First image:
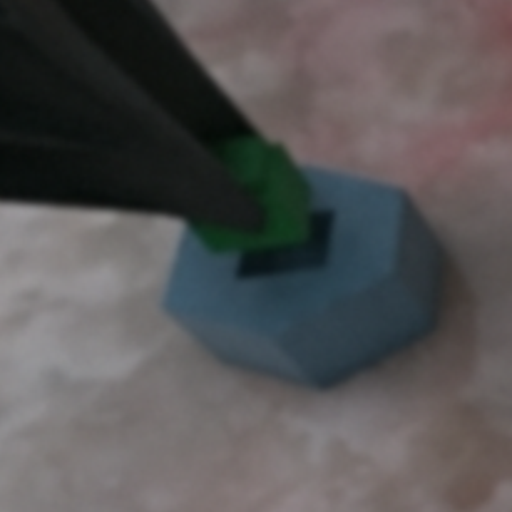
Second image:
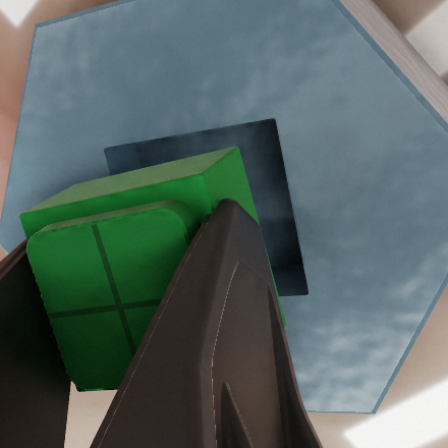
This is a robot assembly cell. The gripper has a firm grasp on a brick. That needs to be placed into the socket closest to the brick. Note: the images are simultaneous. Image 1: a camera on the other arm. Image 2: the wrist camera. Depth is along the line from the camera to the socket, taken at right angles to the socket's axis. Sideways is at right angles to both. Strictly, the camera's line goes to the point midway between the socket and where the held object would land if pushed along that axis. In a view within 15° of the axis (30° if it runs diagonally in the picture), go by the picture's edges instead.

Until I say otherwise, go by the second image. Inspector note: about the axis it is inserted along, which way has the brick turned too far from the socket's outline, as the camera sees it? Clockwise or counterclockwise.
counterclockwise
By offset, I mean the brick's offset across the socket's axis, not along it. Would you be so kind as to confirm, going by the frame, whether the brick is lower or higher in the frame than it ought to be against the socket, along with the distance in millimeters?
Lower, 3 mm
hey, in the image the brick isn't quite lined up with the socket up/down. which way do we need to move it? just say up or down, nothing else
up
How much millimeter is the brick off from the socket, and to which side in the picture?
2 mm to the left
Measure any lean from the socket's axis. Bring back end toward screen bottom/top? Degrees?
Toward screen bottom, 3°
